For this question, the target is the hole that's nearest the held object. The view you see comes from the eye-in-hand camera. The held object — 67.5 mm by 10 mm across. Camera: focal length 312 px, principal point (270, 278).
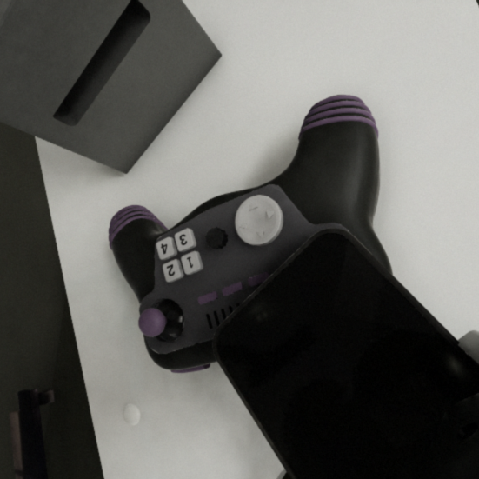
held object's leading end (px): (268, 282)
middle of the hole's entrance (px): (101, 68)
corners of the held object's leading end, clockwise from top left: (210, 331), (321, 224), (328, 232), (224, 330)
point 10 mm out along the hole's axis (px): (111, 80)
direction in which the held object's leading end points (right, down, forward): [-0.58, -0.73, 0.36]
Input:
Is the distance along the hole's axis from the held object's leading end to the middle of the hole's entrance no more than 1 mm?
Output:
no
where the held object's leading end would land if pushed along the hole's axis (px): (96, 63)
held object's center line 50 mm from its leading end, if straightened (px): (357, 396)
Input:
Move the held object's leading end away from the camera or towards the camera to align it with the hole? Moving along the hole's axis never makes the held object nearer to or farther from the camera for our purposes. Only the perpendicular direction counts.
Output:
away
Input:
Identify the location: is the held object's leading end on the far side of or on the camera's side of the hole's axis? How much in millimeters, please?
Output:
camera's side, 3.0 mm
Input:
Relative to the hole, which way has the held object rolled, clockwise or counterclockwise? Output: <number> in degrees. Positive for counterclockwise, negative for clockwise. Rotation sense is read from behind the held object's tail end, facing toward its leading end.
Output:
-1.4
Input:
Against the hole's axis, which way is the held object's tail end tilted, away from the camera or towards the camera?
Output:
towards
